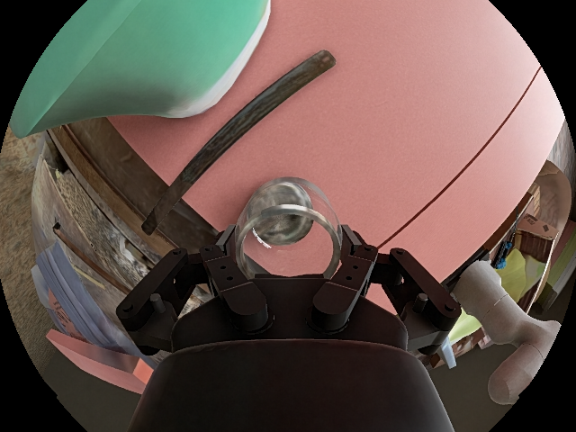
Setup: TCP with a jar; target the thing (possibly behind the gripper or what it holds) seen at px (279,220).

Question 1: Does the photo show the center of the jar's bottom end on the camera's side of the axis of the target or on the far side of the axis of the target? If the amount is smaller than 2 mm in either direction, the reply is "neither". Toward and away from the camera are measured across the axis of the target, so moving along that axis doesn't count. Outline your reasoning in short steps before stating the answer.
Leading end at [288, 218], target at [279, 220]
Gap along the axis ≈ 19.8 mm
Pushed straight on, it lands at [288, 209]
Its miss has a component of 10.9 px towards the camera
Scale that way ≈ 0.92 px/mm
Offset = 10.9 / 0.92 = 11.8 mm
=> Camera's side
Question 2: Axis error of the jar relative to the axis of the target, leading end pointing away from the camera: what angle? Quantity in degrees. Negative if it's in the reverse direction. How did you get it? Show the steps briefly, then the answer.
If it were straight, the jar would be seen about 26° from end-on
It's seen about 23° from end-on
Its back end leans 26 - 23 = 3° towards the camera, so its leading end points away from the camera
=> 3
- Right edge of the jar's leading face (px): [328, 219]
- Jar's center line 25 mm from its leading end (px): [288, 230]
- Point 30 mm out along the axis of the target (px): [279, 235]
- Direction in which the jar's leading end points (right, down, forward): [0.01, -0.38, 0.92]
